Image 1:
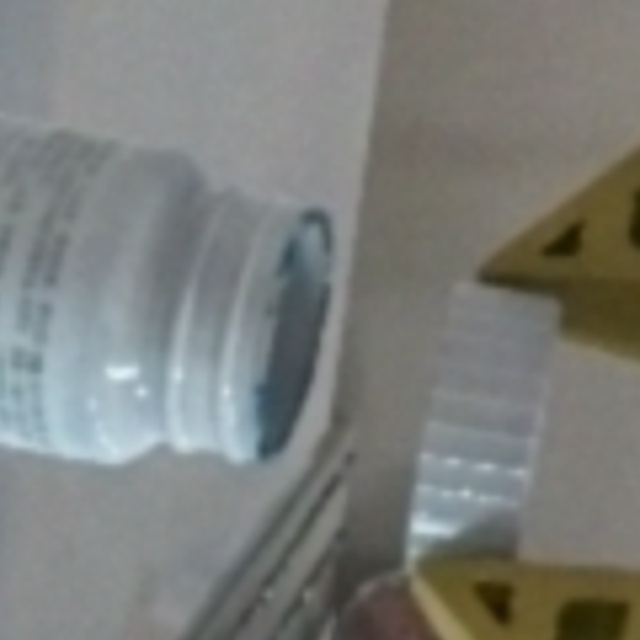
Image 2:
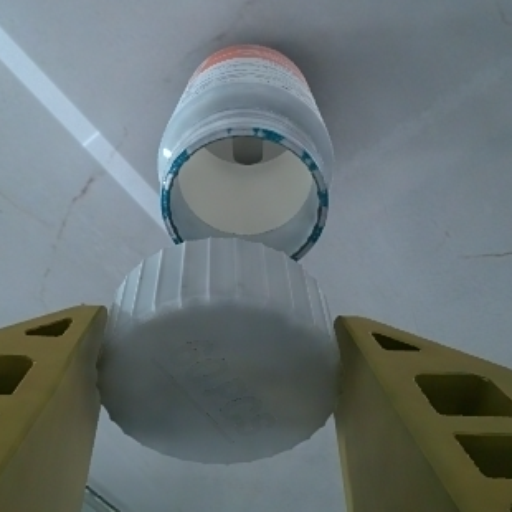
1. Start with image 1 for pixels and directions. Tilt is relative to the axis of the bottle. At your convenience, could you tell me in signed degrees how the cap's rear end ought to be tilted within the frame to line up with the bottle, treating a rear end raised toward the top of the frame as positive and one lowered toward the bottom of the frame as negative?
-2°
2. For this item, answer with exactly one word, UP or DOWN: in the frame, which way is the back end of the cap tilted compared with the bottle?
UP
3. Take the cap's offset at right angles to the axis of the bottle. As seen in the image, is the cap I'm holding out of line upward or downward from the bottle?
downward
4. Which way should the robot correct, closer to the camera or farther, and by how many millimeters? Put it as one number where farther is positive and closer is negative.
-14 mm
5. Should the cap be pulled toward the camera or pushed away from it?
pulled
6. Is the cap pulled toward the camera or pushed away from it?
pushed
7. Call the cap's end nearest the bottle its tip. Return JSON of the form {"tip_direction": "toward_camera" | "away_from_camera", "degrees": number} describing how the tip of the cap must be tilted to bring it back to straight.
{"tip_direction": "away_from_camera", "degrees": 6}
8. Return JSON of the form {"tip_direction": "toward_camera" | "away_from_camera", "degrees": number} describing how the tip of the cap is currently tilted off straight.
{"tip_direction": "toward_camera", "degrees": 6}
